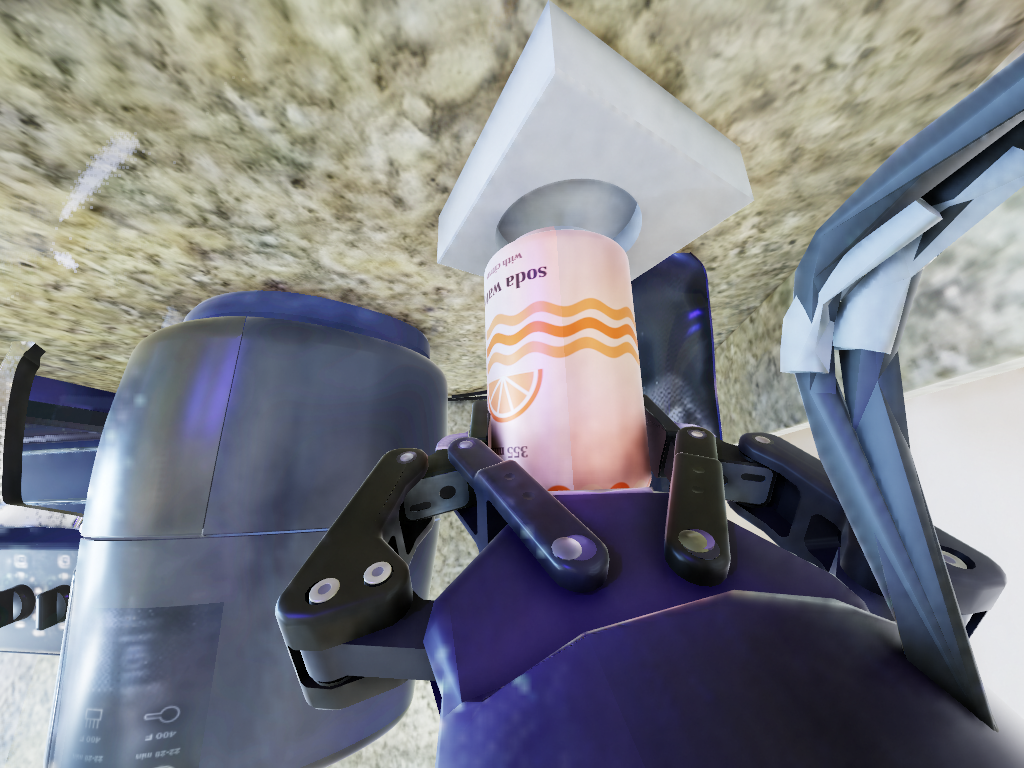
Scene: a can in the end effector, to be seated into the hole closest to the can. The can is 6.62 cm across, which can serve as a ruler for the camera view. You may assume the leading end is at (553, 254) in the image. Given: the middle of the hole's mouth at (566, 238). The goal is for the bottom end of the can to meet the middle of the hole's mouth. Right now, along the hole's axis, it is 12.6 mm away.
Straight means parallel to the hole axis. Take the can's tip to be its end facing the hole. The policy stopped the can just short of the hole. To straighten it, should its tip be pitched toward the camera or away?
Its tip should be pitched away from the camera.
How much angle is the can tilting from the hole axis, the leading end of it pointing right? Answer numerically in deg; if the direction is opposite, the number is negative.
0
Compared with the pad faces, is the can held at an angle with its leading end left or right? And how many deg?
0°
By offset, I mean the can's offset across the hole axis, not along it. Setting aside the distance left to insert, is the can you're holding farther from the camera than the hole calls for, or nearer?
Nearer
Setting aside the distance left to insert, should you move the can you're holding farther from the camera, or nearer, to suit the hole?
Farther
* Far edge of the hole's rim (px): (568, 278)
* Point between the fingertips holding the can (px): (558, 411)
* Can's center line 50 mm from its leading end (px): (560, 357)
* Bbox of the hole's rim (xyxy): [495, 178, 641, 279]
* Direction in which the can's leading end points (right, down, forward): [-0.04, -0.98, 0.18]
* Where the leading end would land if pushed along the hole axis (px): (551, 232)
